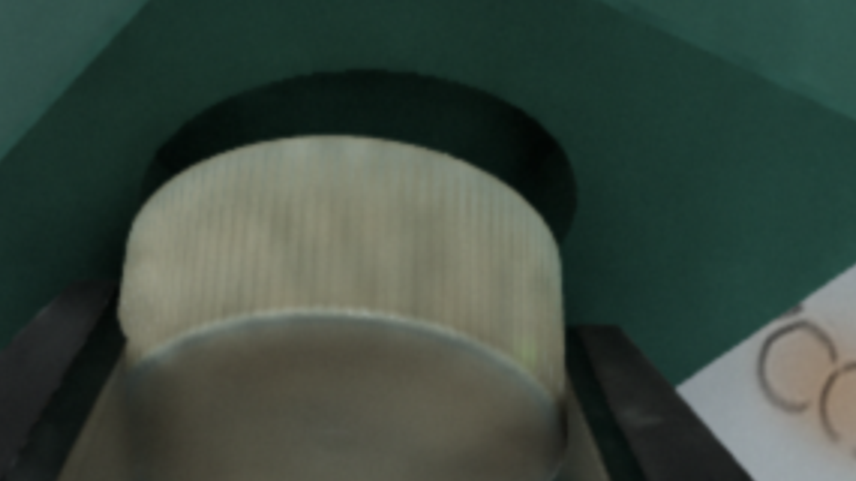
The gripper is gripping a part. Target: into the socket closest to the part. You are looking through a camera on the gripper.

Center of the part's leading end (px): [342, 268]
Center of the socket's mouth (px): [358, 209]
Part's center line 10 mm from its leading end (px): [336, 398]
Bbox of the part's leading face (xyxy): [126, 134, 559, 385]
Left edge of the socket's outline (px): [139, 215]
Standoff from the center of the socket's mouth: 3.6 mm
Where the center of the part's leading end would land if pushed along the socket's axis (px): [341, 224]

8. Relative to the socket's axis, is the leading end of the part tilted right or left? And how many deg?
4° right

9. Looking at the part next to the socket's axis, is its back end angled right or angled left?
Left

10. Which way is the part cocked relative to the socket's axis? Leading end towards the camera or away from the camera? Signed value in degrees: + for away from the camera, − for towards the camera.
1

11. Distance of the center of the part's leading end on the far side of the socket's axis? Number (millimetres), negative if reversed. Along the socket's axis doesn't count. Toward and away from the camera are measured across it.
1.8

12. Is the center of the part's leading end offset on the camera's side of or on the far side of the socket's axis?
Far side
